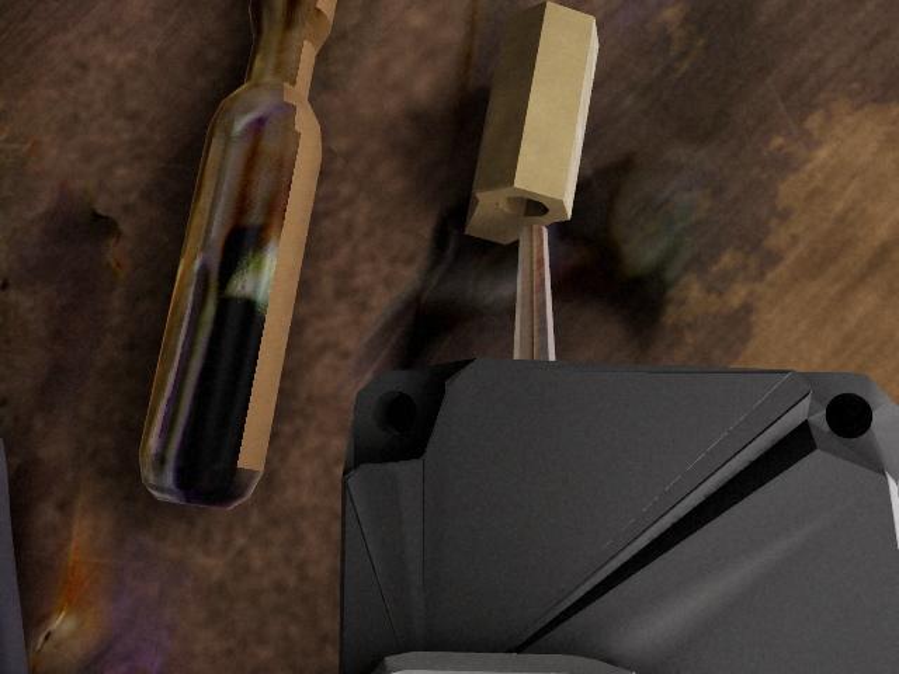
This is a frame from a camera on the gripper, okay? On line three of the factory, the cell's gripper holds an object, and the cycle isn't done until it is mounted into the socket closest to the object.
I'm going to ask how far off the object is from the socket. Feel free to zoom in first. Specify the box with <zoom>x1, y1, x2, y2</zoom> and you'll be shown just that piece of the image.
<zoom>390, 160, 620, 390</zoom>
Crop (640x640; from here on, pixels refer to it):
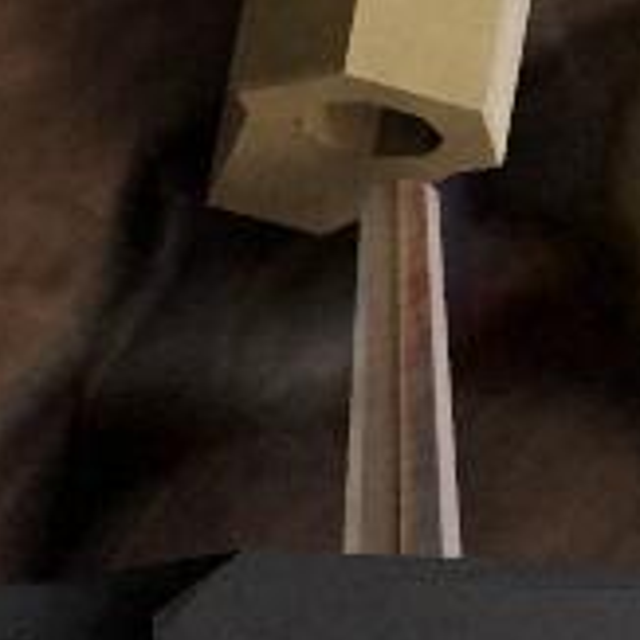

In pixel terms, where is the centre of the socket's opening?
(369, 130)

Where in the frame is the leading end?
(399, 191)

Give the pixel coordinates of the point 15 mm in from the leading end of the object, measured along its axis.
(400, 372)

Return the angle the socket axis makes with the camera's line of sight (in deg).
69

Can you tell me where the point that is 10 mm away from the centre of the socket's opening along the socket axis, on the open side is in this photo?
(348, 249)

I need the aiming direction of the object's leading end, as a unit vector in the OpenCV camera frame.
[0.02, -0.98, 0.21]

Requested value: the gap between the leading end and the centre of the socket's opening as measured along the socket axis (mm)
3

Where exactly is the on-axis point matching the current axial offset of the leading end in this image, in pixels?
(362, 171)

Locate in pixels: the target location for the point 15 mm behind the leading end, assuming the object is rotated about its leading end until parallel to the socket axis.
(368, 370)

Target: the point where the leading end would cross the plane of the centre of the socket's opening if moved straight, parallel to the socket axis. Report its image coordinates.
(406, 151)

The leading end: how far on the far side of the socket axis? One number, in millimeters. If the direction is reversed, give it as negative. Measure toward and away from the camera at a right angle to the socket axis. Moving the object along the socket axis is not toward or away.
3

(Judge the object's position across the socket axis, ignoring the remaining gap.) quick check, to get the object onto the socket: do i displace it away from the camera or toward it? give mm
toward the camera, 3 mm

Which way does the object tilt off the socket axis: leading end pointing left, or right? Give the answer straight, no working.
Left

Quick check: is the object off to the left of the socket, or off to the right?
It's off to the right.

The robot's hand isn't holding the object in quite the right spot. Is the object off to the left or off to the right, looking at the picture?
It's off to the right.
